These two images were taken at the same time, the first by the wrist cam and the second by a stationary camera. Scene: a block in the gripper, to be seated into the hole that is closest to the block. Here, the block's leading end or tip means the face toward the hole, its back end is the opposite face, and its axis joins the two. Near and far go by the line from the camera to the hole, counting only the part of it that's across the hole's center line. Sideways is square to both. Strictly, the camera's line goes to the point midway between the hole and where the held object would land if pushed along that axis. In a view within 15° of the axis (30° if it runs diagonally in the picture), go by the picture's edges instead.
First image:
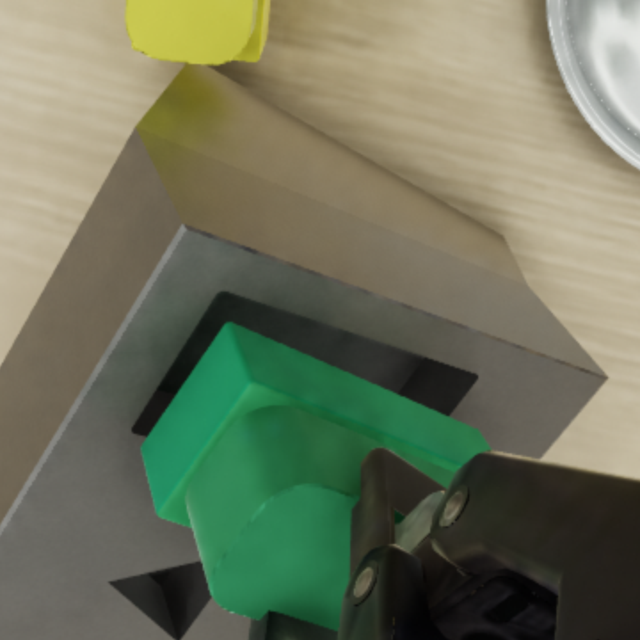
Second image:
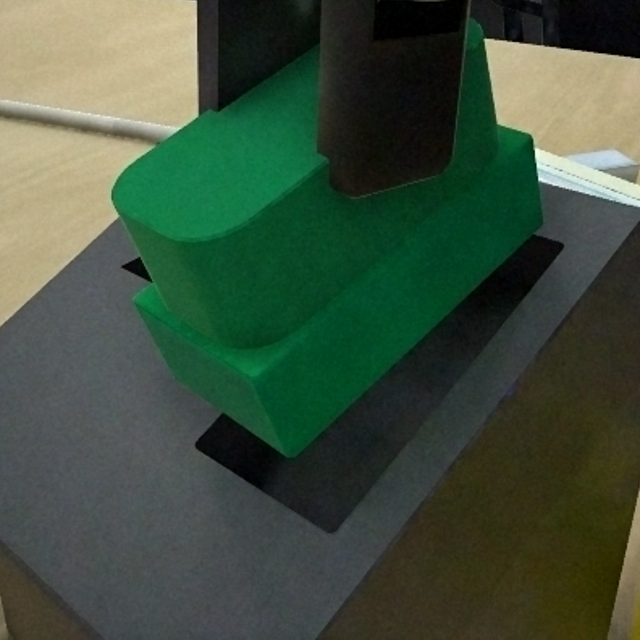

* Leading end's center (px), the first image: (317, 440)
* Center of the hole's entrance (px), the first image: (313, 402)
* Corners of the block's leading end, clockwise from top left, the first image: (227, 319), (482, 431), (392, 540), (137, 449)
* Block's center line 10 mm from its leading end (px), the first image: (333, 473)
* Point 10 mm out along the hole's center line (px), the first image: (331, 435)
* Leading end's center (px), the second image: (362, 297)
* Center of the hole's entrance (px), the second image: (381, 344)
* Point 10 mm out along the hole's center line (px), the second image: (363, 307)
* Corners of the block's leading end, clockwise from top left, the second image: (171, 376), (416, 173), (546, 221), (291, 461)
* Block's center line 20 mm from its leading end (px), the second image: (333, 206)
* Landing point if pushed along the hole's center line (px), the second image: (379, 333)
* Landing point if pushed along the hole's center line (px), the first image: (300, 407)
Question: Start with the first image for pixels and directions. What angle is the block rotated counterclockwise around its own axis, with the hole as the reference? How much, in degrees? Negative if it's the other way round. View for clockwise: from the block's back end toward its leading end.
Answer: -3
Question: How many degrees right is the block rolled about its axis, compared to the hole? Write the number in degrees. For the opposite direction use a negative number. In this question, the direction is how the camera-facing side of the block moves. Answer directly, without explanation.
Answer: 3
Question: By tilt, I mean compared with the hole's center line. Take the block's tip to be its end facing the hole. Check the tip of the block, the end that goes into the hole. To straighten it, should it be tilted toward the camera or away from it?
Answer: Toward the camera
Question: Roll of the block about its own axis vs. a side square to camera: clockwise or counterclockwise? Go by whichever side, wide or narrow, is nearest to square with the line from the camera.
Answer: Counterclockwise
